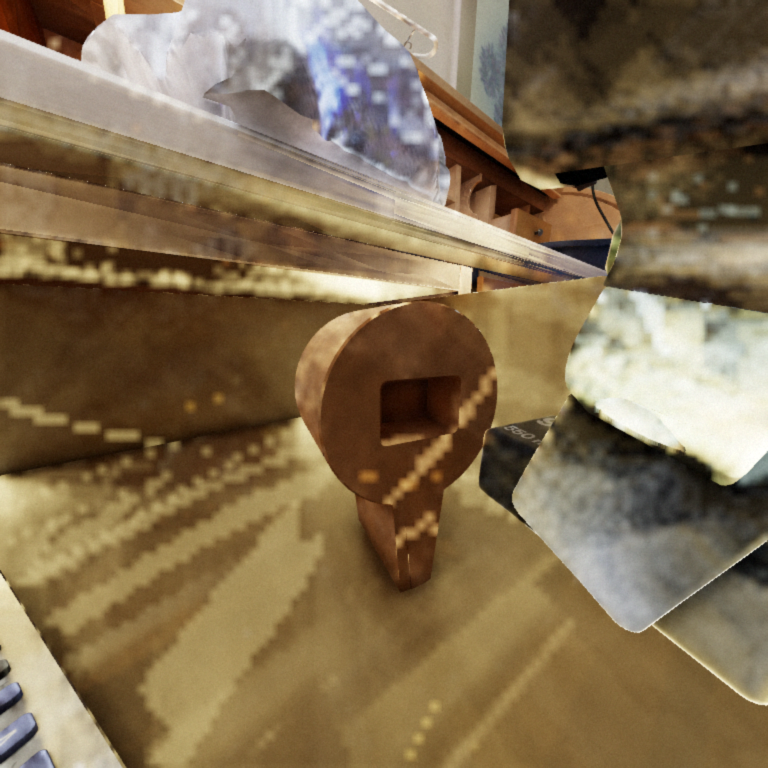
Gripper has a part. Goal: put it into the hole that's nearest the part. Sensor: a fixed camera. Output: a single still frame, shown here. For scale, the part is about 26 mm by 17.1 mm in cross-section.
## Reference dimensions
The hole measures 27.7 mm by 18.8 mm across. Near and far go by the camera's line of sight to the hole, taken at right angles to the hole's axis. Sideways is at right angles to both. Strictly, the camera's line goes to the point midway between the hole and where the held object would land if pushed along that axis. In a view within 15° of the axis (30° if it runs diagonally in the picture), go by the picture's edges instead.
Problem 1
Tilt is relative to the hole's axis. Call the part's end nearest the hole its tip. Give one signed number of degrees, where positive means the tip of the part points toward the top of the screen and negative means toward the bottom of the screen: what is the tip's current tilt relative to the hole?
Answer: 4
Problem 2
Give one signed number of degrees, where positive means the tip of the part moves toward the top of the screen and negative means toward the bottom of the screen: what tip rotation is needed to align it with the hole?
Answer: -4
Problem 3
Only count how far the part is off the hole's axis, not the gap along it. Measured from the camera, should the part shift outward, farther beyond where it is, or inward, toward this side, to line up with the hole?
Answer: Inward
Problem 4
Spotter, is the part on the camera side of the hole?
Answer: No
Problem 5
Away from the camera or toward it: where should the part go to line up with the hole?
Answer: Toward it
